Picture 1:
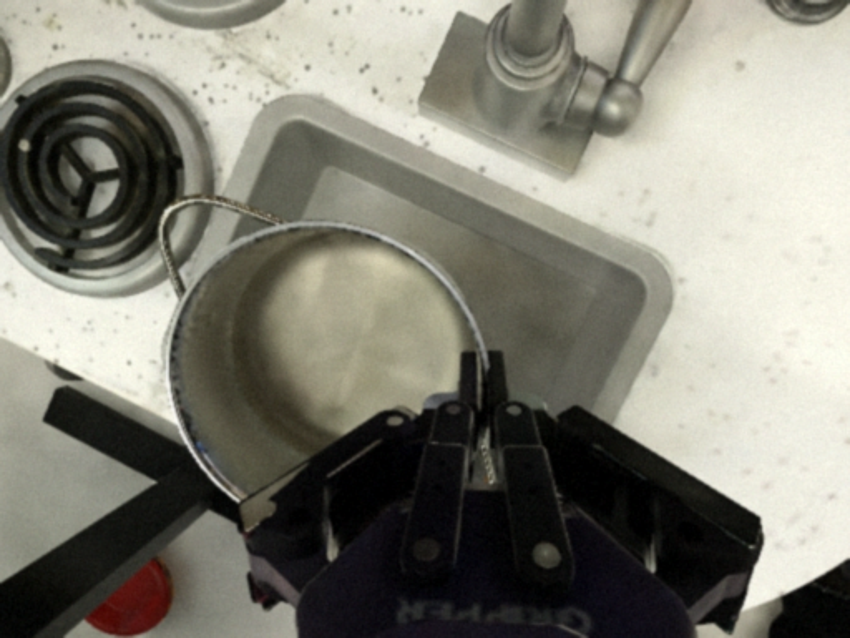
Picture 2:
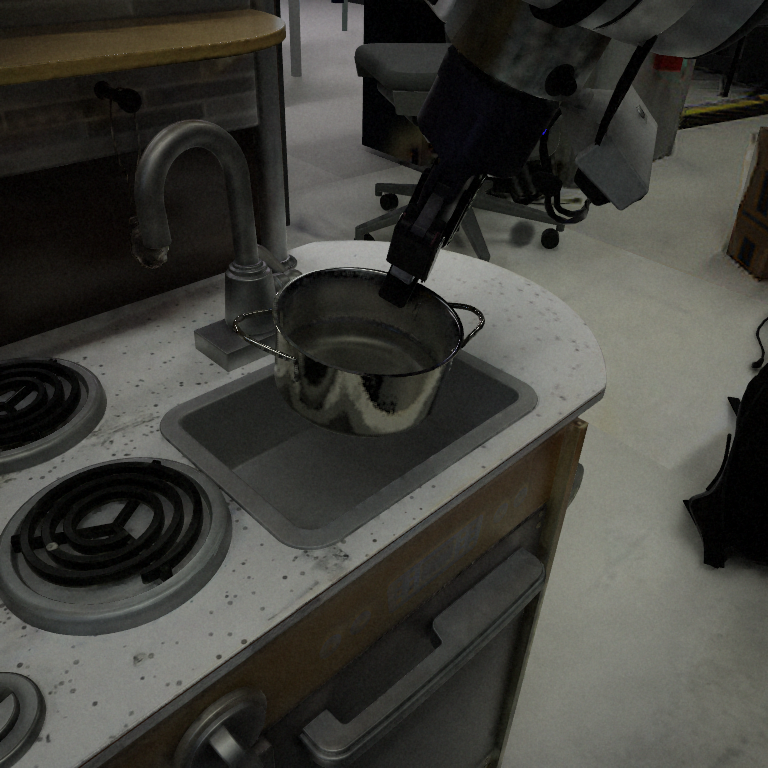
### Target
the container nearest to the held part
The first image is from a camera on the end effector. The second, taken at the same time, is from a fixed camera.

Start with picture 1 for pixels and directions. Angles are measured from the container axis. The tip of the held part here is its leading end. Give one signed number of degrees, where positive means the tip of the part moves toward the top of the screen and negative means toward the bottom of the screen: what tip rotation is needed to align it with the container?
-8.5

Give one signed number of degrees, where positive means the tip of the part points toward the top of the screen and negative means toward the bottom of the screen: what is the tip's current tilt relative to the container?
8.5

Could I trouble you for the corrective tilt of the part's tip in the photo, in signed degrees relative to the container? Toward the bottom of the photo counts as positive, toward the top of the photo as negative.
+8.5°

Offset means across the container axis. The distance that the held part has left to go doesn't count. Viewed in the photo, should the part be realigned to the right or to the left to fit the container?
Right

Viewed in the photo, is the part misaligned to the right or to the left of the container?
Left

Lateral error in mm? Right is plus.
-20 mm

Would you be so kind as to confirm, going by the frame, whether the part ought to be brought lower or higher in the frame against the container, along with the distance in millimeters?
Higher, 8 mm

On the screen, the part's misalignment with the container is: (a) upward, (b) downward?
(b) downward
